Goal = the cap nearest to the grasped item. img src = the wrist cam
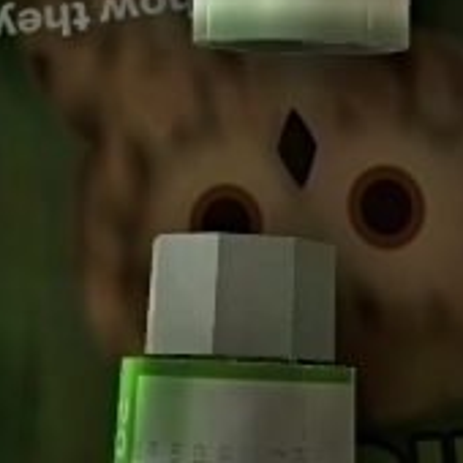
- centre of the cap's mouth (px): (300, 47)
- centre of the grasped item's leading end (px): (243, 242)
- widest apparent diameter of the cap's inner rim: 188 px
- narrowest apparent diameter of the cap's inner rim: 12 px
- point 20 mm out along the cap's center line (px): (297, 205)
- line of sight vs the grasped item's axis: 85 degrees
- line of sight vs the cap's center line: 87 degrees
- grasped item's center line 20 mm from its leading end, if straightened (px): (238, 413)
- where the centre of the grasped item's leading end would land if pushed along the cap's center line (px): (249, 45)
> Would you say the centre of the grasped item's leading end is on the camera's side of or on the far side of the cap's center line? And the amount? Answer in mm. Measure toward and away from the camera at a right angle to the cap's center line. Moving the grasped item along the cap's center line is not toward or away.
Unclear from this view: somewhere between 15.0 mm to the camera's side and 8.0 mm to the far side. A closer look or another angle would help.
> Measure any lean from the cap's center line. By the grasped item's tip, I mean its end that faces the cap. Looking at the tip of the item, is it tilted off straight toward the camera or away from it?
Away
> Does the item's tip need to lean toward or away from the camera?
It needs to lean toward the camera.
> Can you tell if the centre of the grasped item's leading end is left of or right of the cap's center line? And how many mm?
left, 6.8 mm
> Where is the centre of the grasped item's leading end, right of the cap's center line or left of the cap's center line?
left
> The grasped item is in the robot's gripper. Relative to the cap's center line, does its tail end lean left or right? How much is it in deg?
left, 1 degree
